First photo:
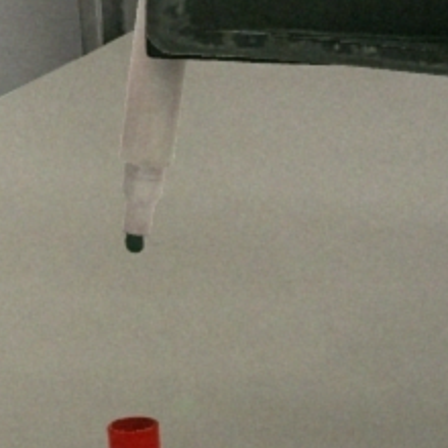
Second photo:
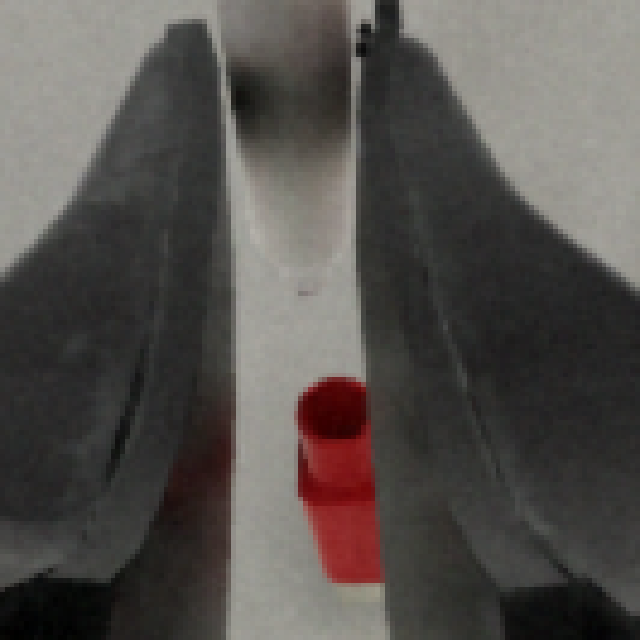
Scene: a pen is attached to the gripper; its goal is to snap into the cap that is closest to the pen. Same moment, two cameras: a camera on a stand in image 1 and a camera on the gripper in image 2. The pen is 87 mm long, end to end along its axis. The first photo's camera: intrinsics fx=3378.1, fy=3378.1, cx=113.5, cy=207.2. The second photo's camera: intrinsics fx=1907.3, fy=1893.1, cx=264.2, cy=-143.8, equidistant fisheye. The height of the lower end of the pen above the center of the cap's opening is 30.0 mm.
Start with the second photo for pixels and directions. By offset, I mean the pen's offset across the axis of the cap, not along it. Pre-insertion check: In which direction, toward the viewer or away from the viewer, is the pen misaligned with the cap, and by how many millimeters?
Toward the viewer, 2.6 mm

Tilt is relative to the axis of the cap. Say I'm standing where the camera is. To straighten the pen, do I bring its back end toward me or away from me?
Away

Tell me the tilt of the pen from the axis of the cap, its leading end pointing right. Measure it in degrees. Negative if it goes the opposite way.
-3

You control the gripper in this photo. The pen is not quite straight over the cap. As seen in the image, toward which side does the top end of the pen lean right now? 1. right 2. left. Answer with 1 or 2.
1
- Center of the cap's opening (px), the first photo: (132, 424)
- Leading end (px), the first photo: (133, 253)
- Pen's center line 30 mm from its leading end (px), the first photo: (156, 77)
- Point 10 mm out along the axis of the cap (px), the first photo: (127, 368)
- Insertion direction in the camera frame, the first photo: [0.08, 0.96, 0.25]
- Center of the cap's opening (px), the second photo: (335, 410)
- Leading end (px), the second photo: (307, 284)
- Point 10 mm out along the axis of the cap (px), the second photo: (325, 365)
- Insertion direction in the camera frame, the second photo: [0.14, 0.71, 0.69]
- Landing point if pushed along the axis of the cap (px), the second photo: (342, 430)
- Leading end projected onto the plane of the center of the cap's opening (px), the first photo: (147, 422)

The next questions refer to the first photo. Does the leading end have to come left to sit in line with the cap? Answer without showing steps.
Yes

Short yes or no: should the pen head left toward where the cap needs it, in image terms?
Yes
